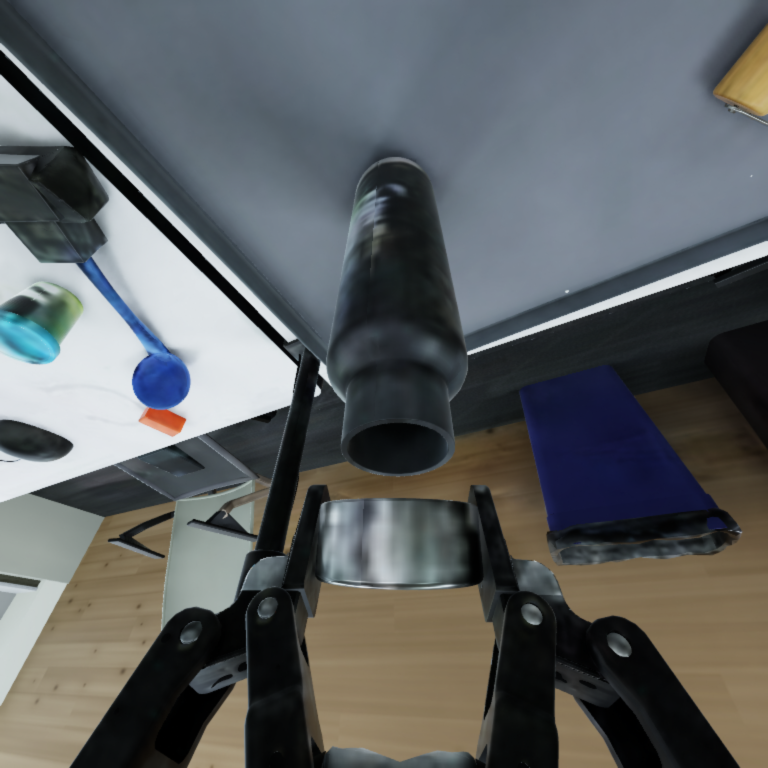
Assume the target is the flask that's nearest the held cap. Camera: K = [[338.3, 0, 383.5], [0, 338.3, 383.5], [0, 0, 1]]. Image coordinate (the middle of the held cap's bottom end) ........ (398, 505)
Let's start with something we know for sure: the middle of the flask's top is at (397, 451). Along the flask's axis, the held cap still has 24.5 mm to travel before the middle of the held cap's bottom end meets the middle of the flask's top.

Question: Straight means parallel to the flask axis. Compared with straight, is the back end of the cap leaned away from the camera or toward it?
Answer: Away from the camera

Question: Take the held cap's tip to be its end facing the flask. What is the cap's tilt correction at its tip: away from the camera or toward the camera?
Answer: The tip needs 16° away from the camera.

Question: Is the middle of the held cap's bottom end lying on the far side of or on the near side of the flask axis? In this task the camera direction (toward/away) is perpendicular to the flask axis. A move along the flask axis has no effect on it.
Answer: Near side

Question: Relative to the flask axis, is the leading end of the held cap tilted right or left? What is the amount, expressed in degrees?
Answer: Right, 1°

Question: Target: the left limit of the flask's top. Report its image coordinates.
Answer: (340, 451)

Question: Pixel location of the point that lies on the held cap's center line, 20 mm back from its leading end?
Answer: (398, 567)

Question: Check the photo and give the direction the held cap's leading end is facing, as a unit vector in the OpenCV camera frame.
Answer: [0.01, -0.91, 0.41]

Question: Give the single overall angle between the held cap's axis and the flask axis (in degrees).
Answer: 16°
